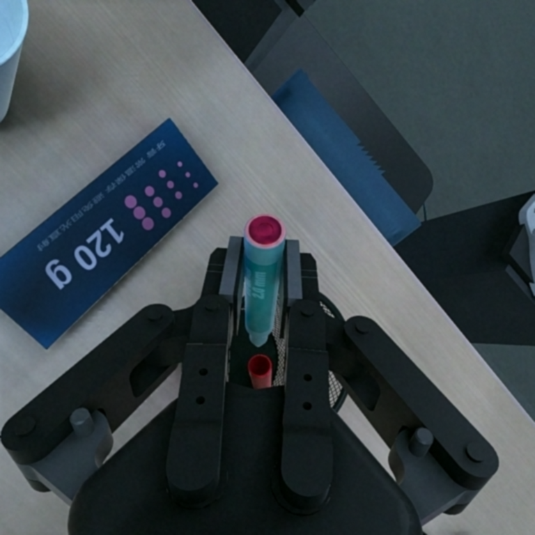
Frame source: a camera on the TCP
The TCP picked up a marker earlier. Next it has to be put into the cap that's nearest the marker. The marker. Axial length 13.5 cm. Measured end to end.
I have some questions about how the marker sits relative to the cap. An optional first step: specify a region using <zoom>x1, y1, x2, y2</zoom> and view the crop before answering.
<zoom>200, 300, 300, 400</zoom>
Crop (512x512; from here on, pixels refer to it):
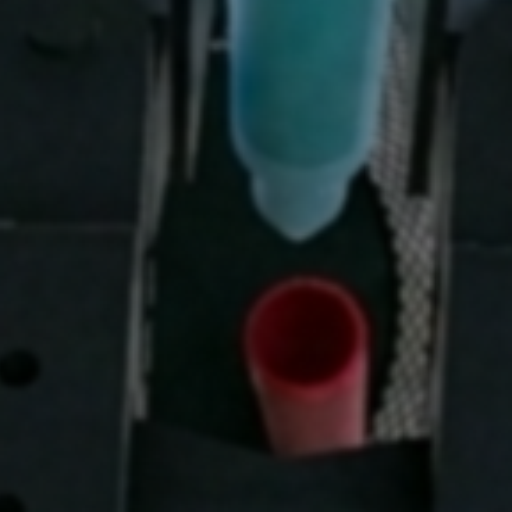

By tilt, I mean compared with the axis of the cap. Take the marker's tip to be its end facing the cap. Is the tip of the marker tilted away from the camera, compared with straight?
Yes

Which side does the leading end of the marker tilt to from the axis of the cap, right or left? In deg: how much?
Left, 3°

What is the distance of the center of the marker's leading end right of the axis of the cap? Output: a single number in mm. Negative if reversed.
1

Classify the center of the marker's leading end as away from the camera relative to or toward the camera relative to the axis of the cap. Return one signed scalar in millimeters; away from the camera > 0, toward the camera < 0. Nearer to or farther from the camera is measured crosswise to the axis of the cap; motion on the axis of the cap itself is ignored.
2

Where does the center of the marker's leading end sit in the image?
(297, 228)

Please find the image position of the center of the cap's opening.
(305, 335)

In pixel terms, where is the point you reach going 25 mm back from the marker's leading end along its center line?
(301, 158)

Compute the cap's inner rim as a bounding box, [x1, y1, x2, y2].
[255, 287, 355, 384]

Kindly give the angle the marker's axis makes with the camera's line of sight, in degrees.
19°

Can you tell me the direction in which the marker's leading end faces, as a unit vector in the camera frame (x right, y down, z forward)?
[-0.04, 0.48, 0.88]

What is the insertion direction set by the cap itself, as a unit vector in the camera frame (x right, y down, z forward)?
[0.03, 0.54, 0.84]

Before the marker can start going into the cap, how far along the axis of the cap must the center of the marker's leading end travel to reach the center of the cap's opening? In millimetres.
31 mm

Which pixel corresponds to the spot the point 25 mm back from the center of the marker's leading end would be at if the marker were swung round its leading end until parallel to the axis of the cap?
(287, 143)

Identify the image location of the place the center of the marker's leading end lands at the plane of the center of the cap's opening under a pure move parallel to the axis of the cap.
(307, 318)
